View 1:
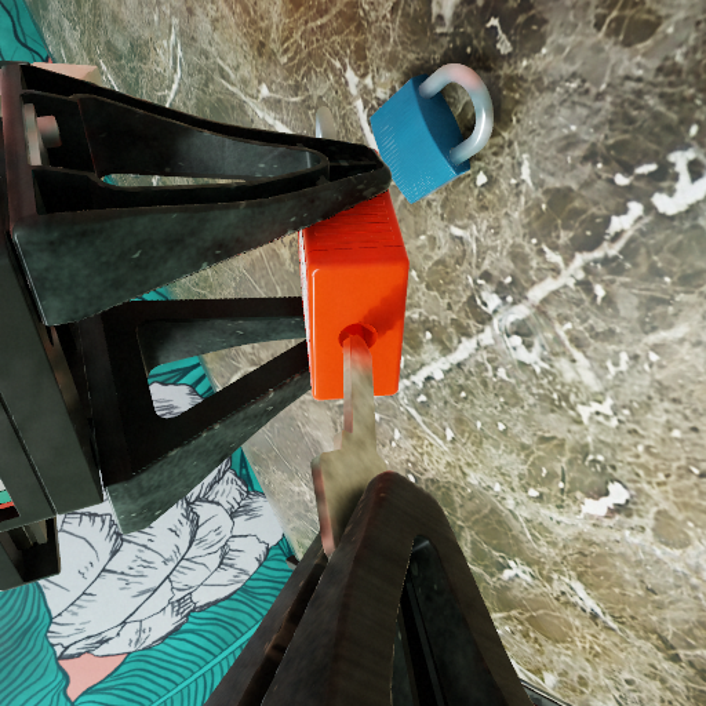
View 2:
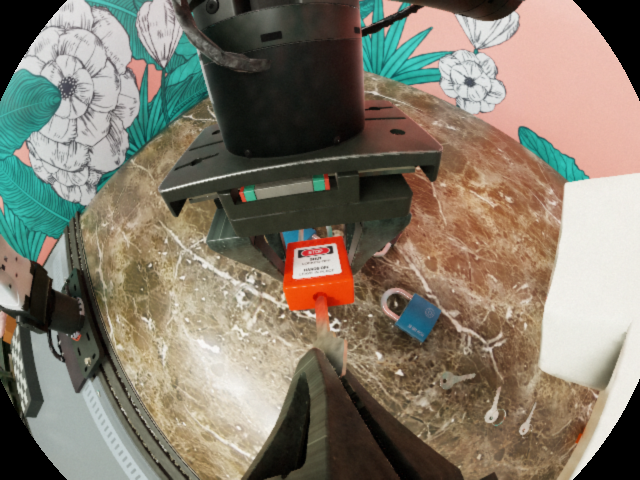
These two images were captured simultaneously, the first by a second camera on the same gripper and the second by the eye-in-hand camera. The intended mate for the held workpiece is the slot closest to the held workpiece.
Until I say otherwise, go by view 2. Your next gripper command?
Tilt the held workpiece's rear end 6° away from the camera, pivoting on its leading end. Then push it straight in.
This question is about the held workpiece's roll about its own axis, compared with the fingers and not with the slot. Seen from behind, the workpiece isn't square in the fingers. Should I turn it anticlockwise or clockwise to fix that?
anticlockwise
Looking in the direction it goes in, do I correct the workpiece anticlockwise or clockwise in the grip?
anticlockwise
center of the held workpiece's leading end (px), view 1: (357, 339)
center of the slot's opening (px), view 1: (357, 337)
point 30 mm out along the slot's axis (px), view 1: (377, 449)
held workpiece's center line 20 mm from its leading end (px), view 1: (359, 409)
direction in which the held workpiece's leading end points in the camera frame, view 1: [-0.01, -0.68, 0.73]
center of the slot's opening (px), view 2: (320, 296)
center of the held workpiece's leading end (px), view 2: (320, 297)
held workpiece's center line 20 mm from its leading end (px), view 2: (322, 323)
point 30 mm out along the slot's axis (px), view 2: (323, 341)
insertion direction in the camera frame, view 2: [-0.06, -0.54, 0.84]
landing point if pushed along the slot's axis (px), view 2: (320, 296)
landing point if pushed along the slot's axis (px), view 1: (356, 337)
